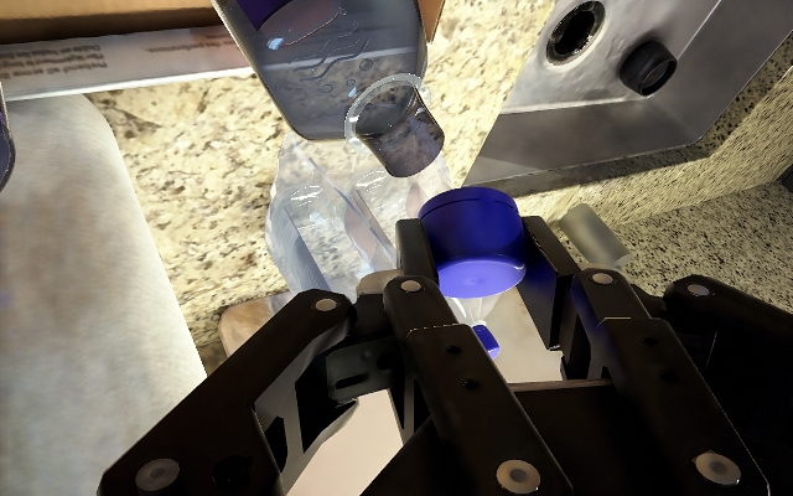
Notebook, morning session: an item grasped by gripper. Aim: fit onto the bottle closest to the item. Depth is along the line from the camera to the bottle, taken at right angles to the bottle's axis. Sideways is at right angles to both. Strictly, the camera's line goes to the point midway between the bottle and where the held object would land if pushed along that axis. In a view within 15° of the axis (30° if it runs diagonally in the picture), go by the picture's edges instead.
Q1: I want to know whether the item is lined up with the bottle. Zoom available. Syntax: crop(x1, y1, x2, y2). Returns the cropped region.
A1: crop(260, 20, 590, 350)
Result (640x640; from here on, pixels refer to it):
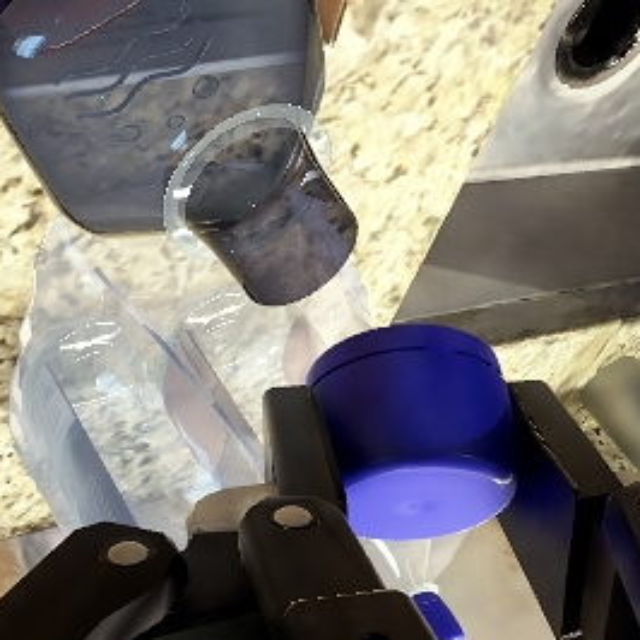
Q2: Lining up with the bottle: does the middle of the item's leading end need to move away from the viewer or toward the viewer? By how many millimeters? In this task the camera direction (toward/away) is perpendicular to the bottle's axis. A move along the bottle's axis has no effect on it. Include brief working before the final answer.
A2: Leading end at [401, 374], bottle at [301, 256]
Gap along the axis ≈ 32.0 mm
Pushed straight on, it lands at [295, 235]
Its miss has a component of 20.3 px toward the viewer
Scale that way ≈ 3.5 px/mm
Offset = 20.3 / 3.5 = 5.8 mm
Final answer: away, 5.8 mm
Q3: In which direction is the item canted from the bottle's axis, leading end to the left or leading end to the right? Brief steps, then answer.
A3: Leading end at [401, 374]
20 mm back along its center line: [414, 495]
If it were straight, that would be at [476, 473]
The difference has a component of 62.4 px to the left
At about 7.07 px/mm, that's 62.4 / 7.07 = 8.8 mm
Its tail end leans asin(8.8 / 20) = 26° that way, so its leading end points to the right
Final answer: right
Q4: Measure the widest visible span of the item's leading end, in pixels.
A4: 195 px
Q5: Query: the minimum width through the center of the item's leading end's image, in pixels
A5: 98 px
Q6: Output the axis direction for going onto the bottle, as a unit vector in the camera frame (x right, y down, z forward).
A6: [-0.48, -0.74, 0.47]
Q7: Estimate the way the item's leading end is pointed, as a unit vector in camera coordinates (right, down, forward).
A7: [-0.04, -0.89, 0.46]
